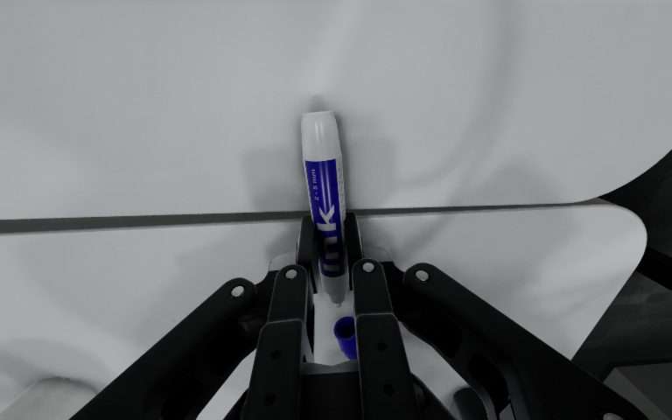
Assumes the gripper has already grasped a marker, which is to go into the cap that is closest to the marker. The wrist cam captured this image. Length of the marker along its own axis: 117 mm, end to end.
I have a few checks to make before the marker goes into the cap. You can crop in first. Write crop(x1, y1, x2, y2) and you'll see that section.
crop(280, 220, 400, 340)
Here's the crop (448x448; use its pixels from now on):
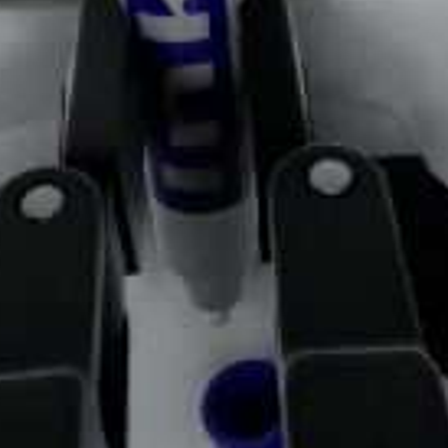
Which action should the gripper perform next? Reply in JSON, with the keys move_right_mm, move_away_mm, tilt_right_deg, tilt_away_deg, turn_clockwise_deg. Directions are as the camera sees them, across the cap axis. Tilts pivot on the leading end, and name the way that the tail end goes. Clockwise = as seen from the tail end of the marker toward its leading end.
{"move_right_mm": 0.2, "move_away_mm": 0.2, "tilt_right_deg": -9, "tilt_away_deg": 3, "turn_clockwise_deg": 0}
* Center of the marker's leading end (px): [218, 317]
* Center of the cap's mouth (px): [248, 401]
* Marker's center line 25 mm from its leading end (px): [207, 210]
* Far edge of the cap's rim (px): [237, 369]
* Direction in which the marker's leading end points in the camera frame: [0.08, 0.89, 0.45]
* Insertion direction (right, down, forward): [0.24, 0.87, 0.43]
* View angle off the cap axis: 37°
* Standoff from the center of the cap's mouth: 23.7 mm
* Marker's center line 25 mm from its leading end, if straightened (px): [183, 212]
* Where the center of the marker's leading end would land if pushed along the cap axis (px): [247, 403]
